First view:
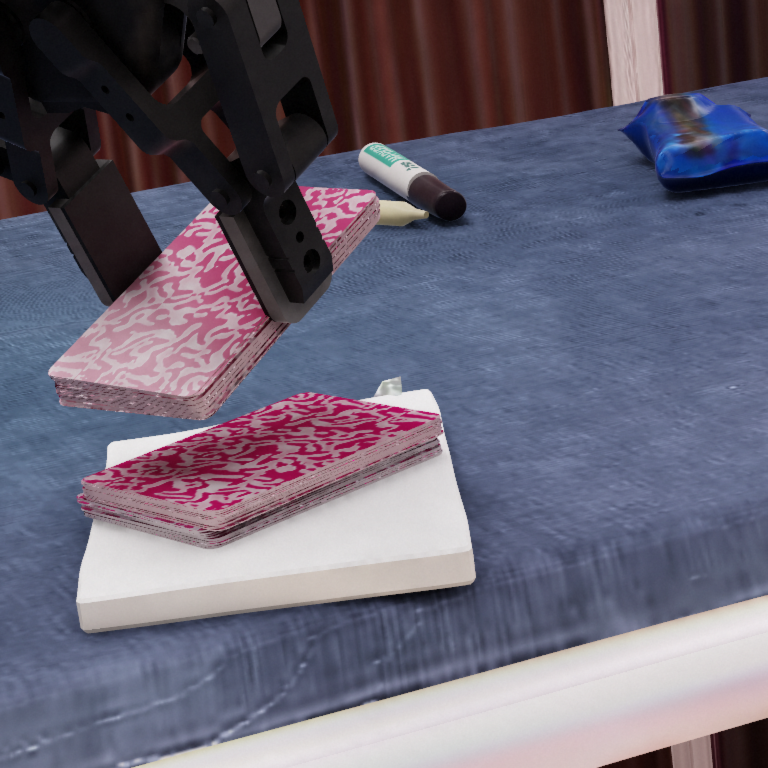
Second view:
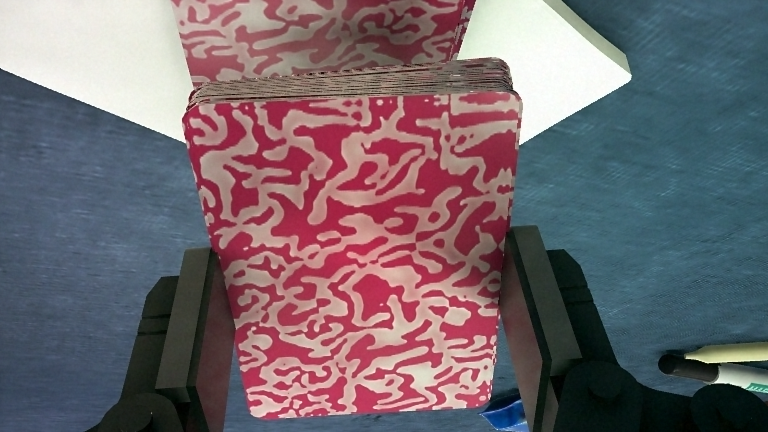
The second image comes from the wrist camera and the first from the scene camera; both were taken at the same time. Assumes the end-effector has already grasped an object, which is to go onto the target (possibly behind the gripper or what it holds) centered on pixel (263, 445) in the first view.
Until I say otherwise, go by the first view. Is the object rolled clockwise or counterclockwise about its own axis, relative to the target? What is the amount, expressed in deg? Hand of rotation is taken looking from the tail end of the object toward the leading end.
counterclockwise, 6°

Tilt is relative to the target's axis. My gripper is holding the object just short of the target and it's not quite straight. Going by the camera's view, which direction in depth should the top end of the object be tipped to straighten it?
Away from the camera

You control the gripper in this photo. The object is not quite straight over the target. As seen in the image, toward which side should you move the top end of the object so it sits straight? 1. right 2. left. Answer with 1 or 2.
1

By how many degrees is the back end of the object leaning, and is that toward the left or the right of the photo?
17°, toward the left.

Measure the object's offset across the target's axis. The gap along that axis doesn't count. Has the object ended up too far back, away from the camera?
Yes

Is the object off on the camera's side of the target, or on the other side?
the other side

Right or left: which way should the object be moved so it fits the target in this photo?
right
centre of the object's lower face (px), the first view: (222, 310)
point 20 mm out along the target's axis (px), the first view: (254, 376)
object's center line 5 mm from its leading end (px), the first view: (215, 296)
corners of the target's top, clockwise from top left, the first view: (74, 477), (304, 391), (447, 414), (215, 508)
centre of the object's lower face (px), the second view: (367, 249)
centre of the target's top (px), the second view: (321, 105)
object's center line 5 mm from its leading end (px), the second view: (367, 265)
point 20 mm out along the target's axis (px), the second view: (324, 178)
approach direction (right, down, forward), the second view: [-0.07, -0.89, 0.44]
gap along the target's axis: 38.1 mm
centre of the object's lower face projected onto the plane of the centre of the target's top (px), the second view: (358, 102)
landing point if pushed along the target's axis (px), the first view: (240, 442)
